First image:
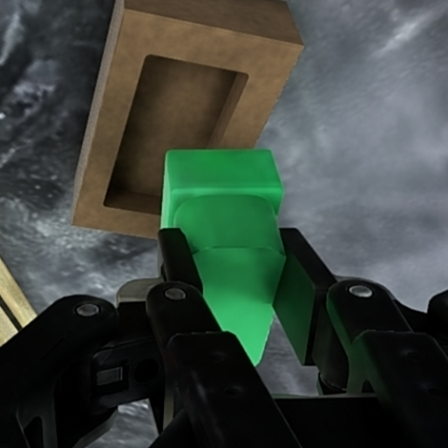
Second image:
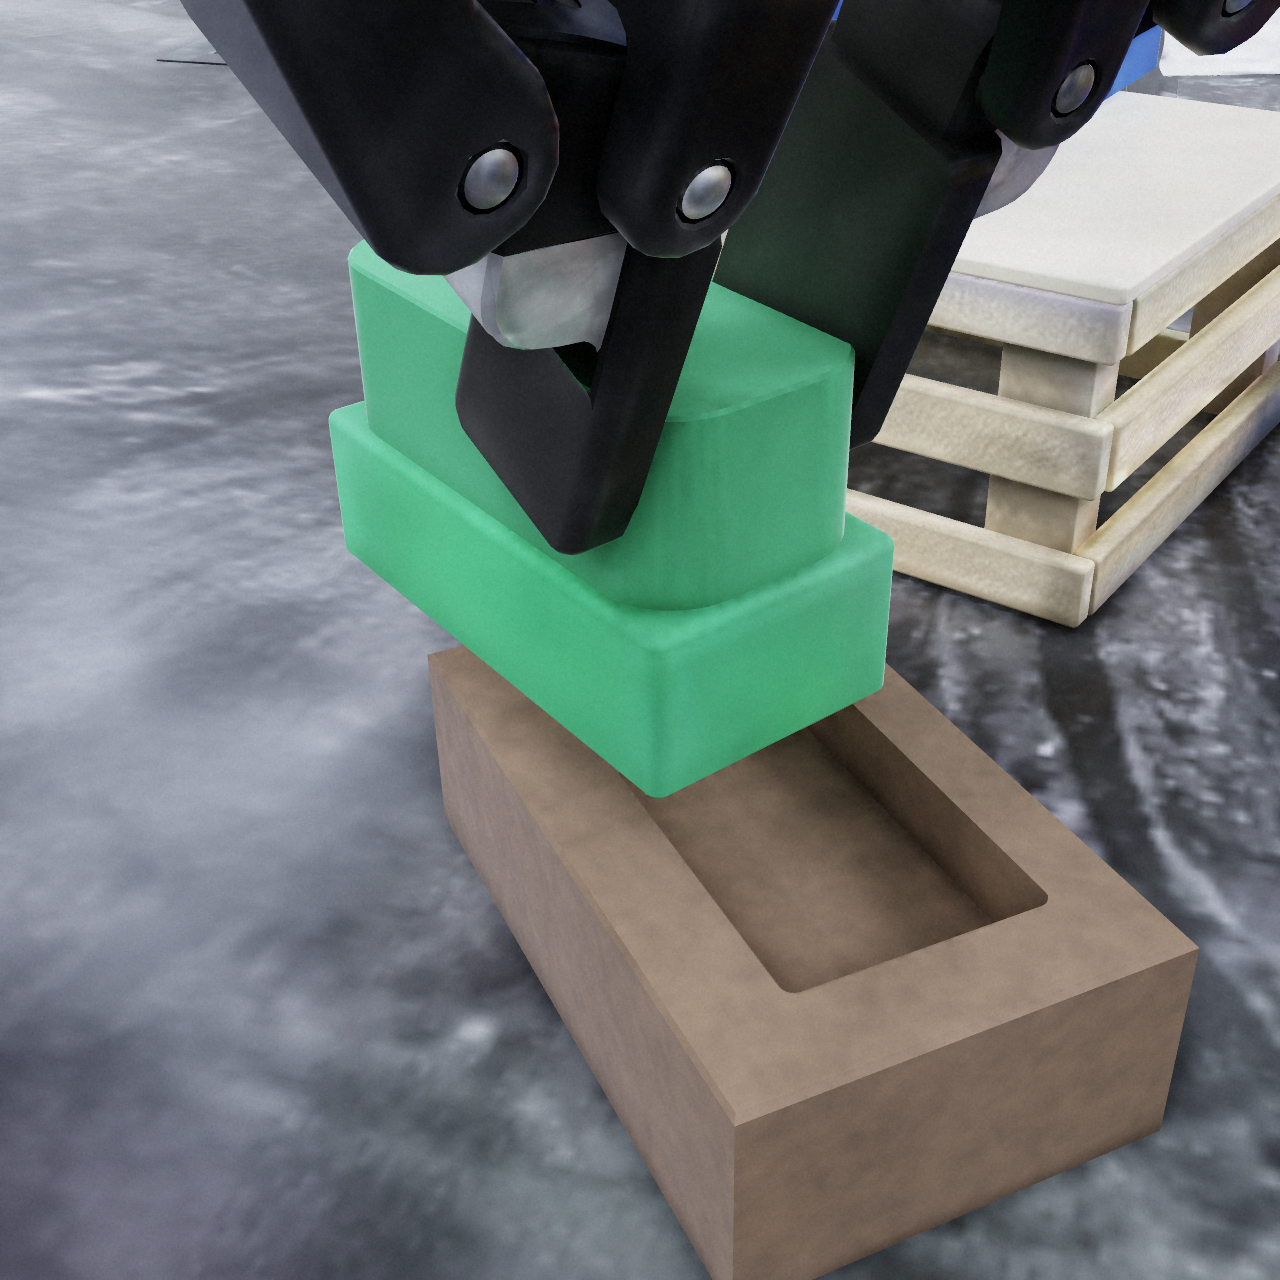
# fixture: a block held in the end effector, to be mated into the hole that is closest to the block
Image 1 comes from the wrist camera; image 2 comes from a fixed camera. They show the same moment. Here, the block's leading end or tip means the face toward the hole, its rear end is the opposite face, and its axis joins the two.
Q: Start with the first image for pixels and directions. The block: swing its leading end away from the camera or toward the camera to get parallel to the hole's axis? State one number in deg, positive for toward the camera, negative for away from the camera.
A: 1

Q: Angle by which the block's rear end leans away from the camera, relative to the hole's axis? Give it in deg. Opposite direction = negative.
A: -1

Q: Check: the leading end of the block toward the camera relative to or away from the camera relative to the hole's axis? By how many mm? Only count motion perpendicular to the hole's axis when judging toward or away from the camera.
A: away, 19.1 mm

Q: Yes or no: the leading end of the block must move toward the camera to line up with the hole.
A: yes

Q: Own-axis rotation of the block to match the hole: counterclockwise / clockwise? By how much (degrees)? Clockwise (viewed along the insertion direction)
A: clockwise, 13°

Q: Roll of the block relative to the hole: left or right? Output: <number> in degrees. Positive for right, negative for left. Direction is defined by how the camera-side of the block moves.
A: -13

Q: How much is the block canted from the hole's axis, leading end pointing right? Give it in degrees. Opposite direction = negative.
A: -1

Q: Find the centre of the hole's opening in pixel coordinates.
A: (168,146)

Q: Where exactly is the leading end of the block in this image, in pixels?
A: (208,225)

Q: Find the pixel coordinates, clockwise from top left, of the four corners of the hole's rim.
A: (146,53), (250,73), (186,219), (102,206)

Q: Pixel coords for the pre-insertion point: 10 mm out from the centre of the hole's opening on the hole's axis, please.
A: (170,166)

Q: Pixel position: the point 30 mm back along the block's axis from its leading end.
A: (219,295)

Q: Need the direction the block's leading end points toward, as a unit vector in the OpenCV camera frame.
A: [0.00, -0.71, 0.71]

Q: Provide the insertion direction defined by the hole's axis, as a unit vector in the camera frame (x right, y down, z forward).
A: [0.01, -0.73, 0.69]

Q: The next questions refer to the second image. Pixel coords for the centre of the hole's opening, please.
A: (775,778)

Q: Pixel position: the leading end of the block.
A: (595,611)

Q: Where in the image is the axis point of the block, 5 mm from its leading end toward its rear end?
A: (594,574)

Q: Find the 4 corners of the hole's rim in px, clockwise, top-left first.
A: (546,678), (766,619), (1054,901), (786,997)

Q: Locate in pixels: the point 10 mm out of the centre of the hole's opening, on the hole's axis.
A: (777,708)

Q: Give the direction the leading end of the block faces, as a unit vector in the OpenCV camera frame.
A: [0.02, 0.83, 0.55]

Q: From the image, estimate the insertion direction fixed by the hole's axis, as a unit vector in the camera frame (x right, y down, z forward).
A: [0.02, 0.85, 0.53]

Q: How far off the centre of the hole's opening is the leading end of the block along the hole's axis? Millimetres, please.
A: 19.9 mm

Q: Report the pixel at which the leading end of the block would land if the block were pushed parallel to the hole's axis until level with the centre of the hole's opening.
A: (601,752)

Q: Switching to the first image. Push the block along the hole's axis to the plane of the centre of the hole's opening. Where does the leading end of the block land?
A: (202,184)
